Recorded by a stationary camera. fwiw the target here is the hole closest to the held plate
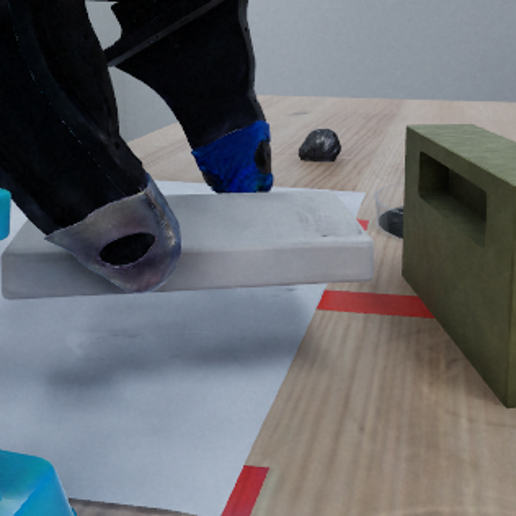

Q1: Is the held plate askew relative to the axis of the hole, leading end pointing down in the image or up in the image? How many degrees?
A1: 0°
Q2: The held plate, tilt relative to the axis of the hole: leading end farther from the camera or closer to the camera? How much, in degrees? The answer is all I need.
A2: 0°
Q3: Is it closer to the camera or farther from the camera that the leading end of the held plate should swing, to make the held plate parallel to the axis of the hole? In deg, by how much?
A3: 0°
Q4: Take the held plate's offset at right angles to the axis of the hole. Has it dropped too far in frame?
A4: Yes
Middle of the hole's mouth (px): [448, 194]
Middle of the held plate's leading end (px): [353, 230]
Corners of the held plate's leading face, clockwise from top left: [336, 190], [377, 240], [375, 282], [335, 223]
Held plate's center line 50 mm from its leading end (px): [198, 236]
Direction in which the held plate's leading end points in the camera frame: [0.98, -0.01, 0.18]
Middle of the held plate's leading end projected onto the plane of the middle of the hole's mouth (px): [448, 226]
